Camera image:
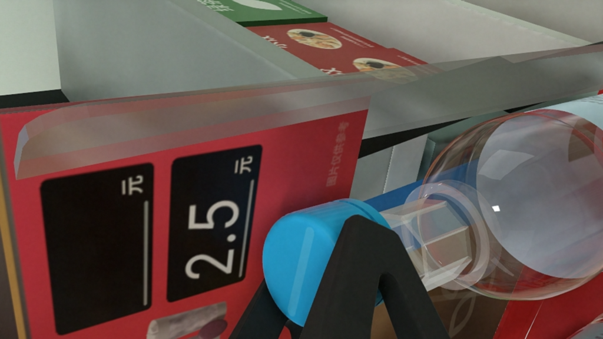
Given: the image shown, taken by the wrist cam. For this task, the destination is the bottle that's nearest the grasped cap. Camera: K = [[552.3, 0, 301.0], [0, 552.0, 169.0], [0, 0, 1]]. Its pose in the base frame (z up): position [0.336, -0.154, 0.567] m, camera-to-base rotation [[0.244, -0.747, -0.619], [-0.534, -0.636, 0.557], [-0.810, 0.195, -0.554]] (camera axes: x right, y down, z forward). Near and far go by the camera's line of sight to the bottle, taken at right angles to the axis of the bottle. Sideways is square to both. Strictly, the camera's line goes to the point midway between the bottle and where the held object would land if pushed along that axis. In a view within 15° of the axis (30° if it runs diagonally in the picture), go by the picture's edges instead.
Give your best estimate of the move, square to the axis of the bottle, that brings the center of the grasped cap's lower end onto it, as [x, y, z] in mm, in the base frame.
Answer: [0.9, -5.4, 0.0]
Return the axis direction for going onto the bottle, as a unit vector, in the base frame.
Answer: [0.00, 0.00, -1.00]
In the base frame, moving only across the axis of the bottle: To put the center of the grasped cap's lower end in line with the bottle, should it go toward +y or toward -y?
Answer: -y
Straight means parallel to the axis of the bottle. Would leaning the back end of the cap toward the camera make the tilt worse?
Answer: Yes
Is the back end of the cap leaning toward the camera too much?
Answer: Yes
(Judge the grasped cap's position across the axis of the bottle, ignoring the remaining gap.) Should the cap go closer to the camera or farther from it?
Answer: Closer
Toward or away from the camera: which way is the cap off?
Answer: Away from the camera
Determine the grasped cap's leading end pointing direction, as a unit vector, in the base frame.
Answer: [-0.19, 0.11, -0.97]
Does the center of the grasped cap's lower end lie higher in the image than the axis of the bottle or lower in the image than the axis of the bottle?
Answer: higher
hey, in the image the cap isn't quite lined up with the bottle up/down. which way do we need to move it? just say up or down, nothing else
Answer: down
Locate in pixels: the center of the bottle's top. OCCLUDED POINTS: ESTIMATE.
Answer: (395, 254)
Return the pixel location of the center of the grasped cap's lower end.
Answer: (353, 253)
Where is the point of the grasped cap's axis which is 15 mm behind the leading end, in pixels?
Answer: (315, 267)
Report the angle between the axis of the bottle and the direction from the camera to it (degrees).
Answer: 50°
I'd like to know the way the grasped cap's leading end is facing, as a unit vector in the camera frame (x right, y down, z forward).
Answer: [0.68, -0.12, 0.72]
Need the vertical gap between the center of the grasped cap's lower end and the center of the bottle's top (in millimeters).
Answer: 10.6 mm
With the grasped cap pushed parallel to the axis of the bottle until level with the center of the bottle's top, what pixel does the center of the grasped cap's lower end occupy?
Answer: (382, 242)
